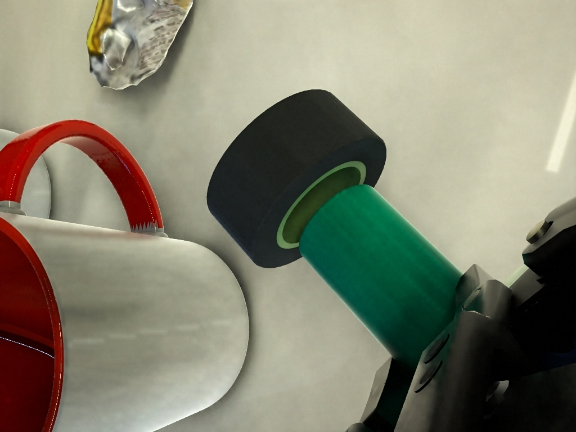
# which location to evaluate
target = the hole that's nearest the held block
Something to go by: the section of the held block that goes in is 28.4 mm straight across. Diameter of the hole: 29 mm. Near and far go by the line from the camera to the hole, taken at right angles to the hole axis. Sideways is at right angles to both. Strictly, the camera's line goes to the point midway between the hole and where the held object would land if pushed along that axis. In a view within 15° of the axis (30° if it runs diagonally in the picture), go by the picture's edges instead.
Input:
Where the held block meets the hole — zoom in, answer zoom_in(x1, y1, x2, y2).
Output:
zoom_in(270, 130, 500, 360)
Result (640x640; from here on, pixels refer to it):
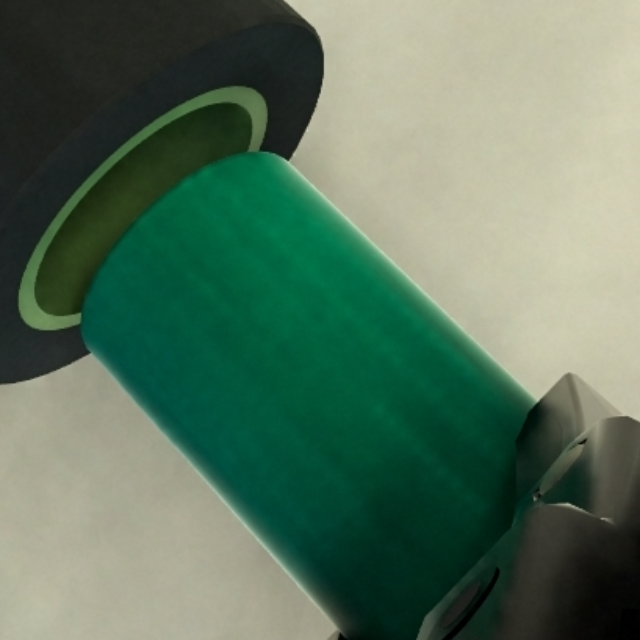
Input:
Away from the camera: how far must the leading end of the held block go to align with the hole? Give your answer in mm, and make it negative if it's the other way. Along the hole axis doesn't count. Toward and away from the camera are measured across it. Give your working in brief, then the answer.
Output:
Leading end at x=185, y=253, hole at x=145, y=212
Gap along the axis ≈ 4.0 mm
Pushed straight in, it lands at x=160, y=227
Its miss has a component of 21.5 px farther from the camera
Scale that way ≈ 3.5 px/mm
Offset = 21.5 / 3.5 = 6.1 mm
So: -6.1
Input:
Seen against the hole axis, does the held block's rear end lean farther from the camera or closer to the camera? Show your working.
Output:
Leading end at x=185, y=253
30 mm back along its center line: x=380, y=457
If it were straight, that would be at x=388, y=461
The difference has a component of 6.4 px closer to the camera
At about 2.01 px/mm, that's 6.4 / 2.01 = 3.2 mm
Its rear end leans asin(3.2 / 30) = 6° that way, so its leading end points farther from the camera
So: Closer
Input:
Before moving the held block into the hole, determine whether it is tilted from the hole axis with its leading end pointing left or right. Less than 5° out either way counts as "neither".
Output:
neither
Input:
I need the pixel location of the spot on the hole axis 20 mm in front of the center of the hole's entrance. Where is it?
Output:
x=279, y=349
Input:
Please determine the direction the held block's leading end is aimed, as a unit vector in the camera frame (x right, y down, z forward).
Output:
[-0.59, -0.65, 0.49]
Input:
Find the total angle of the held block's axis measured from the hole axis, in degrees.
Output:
6°
